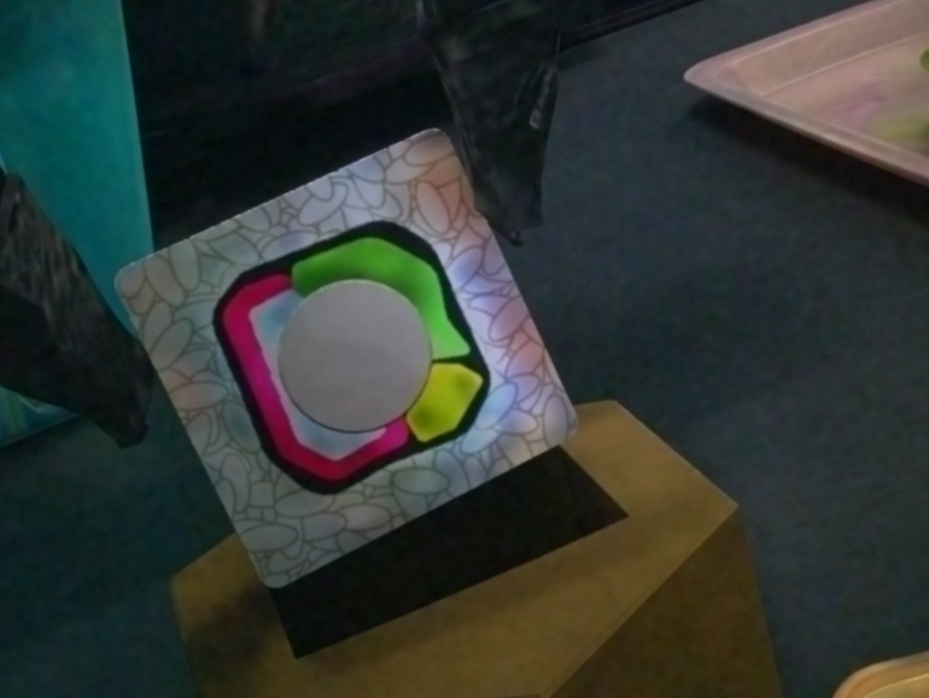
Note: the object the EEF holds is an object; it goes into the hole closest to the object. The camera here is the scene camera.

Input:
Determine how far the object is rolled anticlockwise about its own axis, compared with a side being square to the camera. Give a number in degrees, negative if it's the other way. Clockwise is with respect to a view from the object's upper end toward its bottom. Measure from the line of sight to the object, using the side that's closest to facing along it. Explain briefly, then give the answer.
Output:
Across its bottom, its midline runs from x=263, y=571 to x=560, y=420
Square to the camera, that would run from x=263, y=569 to x=562, y=421
So it's rolled about 3° anticlockwise
Final answer: +3
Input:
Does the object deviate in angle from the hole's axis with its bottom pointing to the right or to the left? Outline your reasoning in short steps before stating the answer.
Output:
Bottom at x=415, y=494
30 mm back along its center line: x=299, y=251
If it were straight, that would be at x=337, y=249
The difference has a component of 37.3 px to the left
At about 9.45 px/mm, that's 37.3 / 9.45 = 3.9 mm
Its upper end leans asin(3.9 / 30) = 7° that way, so its bottom points to the right
Final answer: right
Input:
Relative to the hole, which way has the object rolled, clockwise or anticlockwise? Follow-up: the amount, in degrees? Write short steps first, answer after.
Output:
Across its bottom, its midline runs from x=263, y=571 to x=560, y=420
Matched to the hole, that would run from x=264, y=573 to x=559, y=419
So it's rolled about 2° clockwise
Final answer: clockwise, 2 deg
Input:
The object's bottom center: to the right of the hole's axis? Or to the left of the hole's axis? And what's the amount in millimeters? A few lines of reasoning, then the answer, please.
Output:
Bottom at x=415, y=494, hole at x=438, y=541
Gap along the axis ≈ 6.4 mm
Pushed straight in, it lands at x=431, y=542
Its miss has a component of 7.7 px to the left
Scale that way ≈ 8.89 px/mm
Offset = 7.7 / 8.89 = 0.9 mm
Final answer: left, 0.9 mm
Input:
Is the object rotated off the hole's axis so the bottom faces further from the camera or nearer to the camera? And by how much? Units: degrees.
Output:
nearer, 14 deg
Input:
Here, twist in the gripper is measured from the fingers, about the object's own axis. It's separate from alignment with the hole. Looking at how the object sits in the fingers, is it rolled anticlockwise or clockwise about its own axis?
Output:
anticlockwise
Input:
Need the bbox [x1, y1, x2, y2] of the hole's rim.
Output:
[258, 442, 631, 661]
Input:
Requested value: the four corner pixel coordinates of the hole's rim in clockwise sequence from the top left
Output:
x=258, y=563, x=556, y=442, x=631, y=517, x=296, y=661
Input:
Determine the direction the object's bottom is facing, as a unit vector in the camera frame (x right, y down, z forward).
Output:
[0.41, 0.90, 0.13]
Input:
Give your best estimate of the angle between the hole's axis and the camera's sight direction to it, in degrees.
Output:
61 deg
